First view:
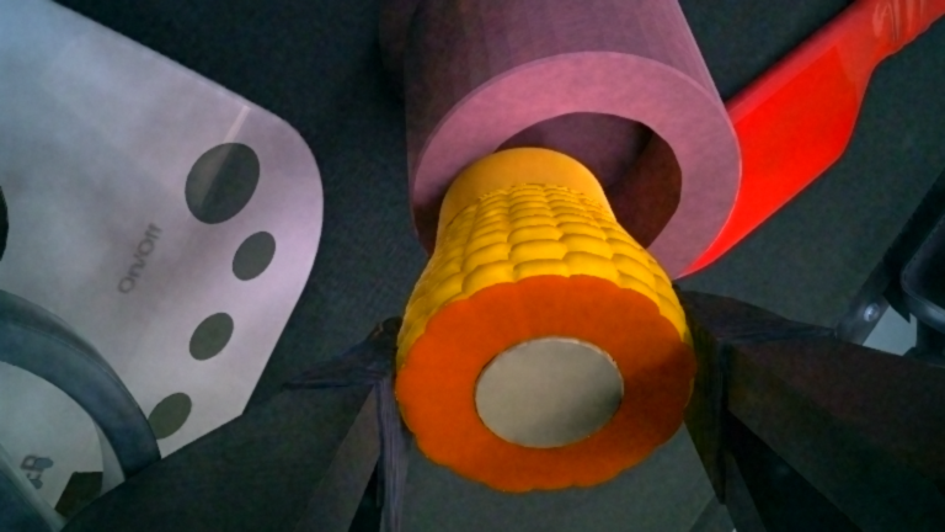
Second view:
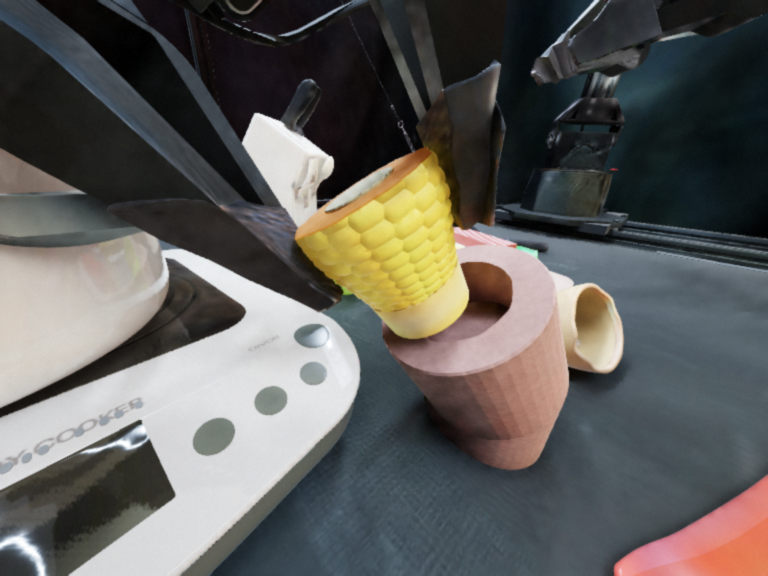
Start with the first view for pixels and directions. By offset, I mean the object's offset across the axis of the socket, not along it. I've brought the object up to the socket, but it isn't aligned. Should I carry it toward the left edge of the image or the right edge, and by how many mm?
The right edge, 9 mm

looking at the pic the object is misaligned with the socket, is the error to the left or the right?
to the left

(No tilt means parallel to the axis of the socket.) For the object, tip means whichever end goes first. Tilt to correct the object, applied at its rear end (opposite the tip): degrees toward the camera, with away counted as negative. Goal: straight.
-6°

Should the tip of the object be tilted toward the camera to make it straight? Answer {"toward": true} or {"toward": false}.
{"toward": true}

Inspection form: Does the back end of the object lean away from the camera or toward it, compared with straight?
The back end leans 6° toward the camera.
